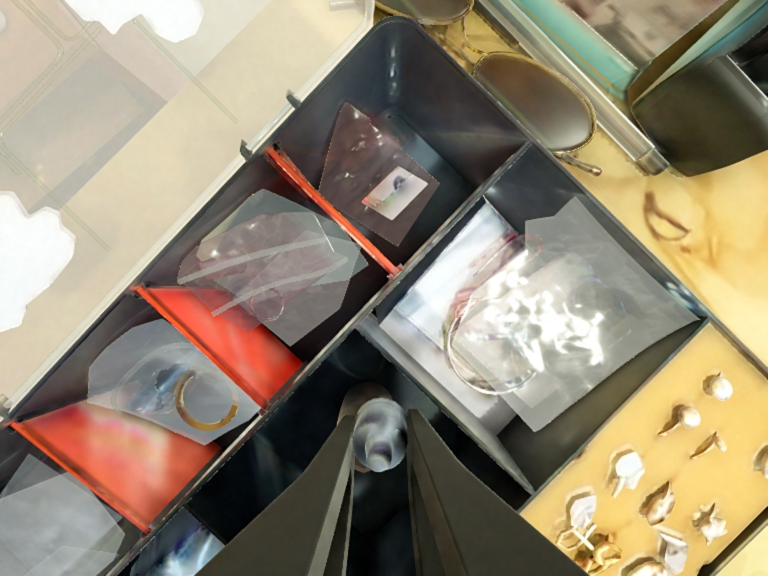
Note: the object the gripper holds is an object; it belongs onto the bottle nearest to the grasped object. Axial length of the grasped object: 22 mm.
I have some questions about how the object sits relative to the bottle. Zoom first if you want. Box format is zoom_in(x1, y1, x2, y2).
zoom_in(280, 320, 470, 510)
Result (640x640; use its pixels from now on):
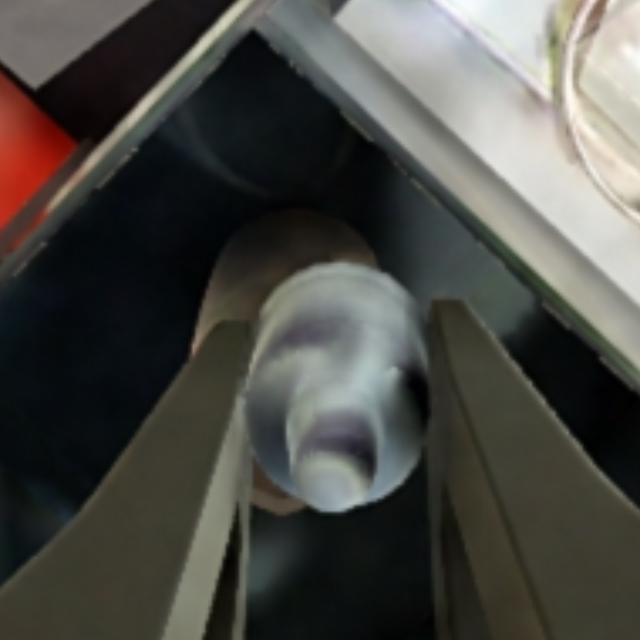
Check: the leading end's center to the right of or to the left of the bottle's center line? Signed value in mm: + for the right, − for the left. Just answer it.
+5.0
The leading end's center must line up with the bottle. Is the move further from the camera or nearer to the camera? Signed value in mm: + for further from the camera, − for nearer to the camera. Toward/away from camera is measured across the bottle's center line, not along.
+9.9
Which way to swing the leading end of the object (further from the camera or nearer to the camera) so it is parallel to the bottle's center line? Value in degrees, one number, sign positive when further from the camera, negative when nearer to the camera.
0
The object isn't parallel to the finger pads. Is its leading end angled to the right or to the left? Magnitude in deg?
2° right
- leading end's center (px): (343, 350)
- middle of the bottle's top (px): (281, 447)
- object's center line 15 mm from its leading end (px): (337, 431)
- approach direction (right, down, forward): [0.00, -0.04, 1.00]
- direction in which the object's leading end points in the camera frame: [0.02, -0.04, 1.00]
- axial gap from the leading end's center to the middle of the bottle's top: 0.9 mm
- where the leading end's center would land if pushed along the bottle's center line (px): (343, 346)
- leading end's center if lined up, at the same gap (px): (281, 452)
